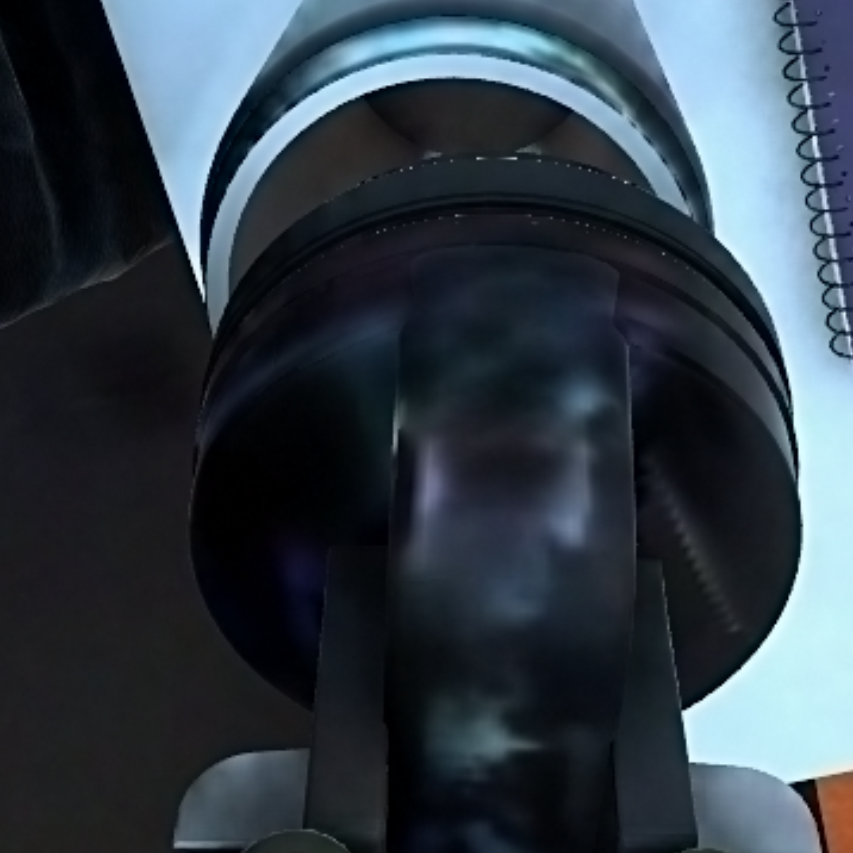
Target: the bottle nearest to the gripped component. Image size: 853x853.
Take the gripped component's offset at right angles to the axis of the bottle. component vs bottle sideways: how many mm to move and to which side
6.6 mm, left
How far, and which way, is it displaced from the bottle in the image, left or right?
6.6 mm right
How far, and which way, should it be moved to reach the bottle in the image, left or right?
6.6 mm left
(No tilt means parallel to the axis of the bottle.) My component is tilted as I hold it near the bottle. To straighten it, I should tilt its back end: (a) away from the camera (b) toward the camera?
b
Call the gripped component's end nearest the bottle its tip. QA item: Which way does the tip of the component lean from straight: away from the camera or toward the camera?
The tip leans 13° toward the camera.
